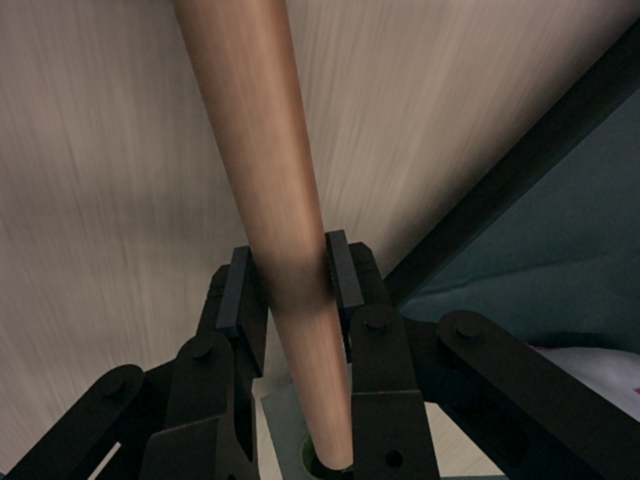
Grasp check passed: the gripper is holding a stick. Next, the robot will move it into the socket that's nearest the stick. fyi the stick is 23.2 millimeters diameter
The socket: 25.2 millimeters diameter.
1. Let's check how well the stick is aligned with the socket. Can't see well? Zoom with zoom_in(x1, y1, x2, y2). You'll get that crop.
zoom_in(250, 330, 400, 480)
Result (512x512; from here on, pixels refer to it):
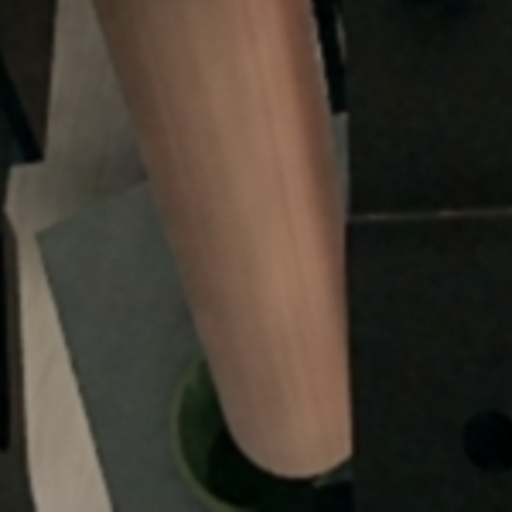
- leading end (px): [299, 397]
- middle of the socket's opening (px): [257, 416]
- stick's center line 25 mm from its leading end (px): [279, 313]
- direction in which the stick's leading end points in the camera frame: [0.14, 0.81, 0.57]
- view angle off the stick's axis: 25°
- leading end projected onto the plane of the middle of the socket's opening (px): [302, 406]
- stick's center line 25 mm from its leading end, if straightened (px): [276, 325]
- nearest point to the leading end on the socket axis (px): [254, 406]
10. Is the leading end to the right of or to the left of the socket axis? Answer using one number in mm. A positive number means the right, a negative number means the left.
7.0
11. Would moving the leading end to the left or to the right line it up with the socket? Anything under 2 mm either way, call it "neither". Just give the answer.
left
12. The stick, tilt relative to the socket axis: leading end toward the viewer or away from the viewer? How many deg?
3° toward
